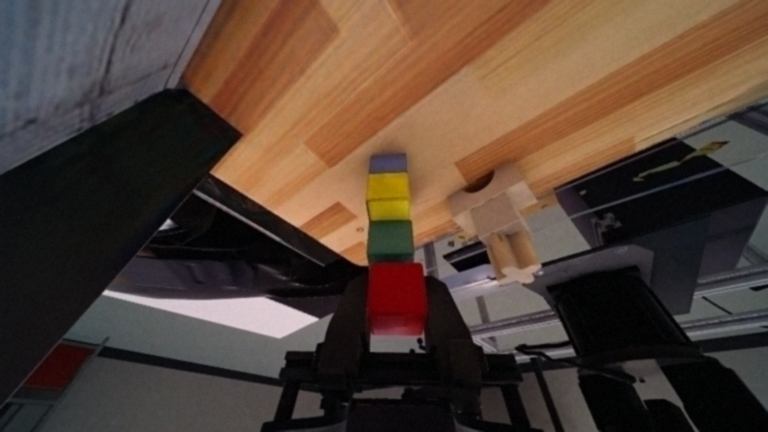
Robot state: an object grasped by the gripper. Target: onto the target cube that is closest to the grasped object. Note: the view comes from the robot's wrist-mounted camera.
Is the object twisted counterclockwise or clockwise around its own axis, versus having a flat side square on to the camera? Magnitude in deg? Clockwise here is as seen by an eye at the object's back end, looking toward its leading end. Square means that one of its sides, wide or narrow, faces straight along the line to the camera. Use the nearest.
0°

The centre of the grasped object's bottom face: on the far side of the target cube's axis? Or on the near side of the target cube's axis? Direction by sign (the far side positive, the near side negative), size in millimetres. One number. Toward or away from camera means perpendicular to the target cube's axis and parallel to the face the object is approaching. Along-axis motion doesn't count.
-5

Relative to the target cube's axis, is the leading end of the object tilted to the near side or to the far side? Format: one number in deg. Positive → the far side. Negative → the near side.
1
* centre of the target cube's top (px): (391, 267)
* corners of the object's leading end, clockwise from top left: (370, 261), (422, 261), (418, 288), (374, 288)
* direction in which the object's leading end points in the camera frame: [0.02, -0.71, 0.70]
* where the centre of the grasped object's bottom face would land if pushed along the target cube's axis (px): (396, 263)
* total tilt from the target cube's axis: 1°
